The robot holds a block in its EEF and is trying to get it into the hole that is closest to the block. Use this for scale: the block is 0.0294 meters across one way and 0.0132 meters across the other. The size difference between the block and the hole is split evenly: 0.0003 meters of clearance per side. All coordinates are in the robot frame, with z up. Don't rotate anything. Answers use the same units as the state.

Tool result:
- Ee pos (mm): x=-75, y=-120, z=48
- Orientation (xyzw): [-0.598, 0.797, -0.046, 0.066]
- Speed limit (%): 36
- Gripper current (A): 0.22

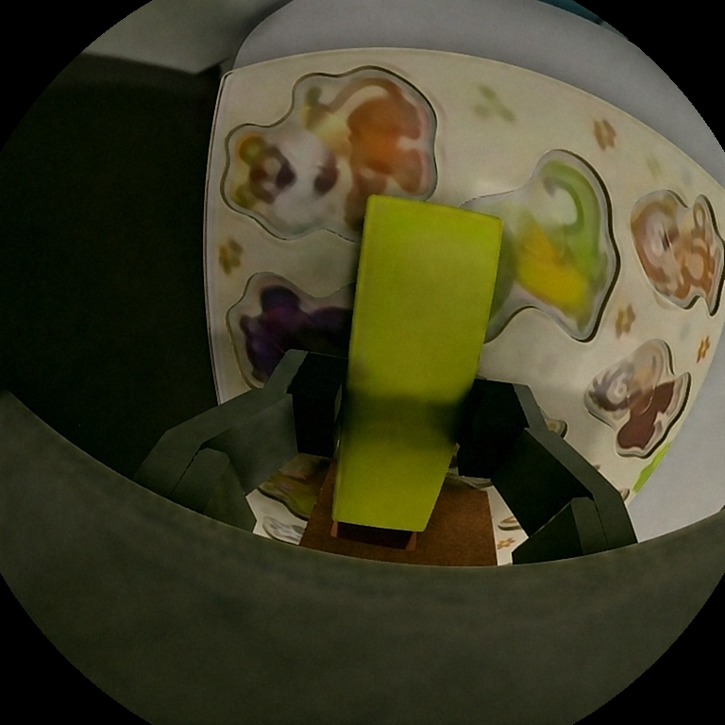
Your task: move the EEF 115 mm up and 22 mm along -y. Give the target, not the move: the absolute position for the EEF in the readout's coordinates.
x=-75, y=-142, z=163
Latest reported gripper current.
0.22 A
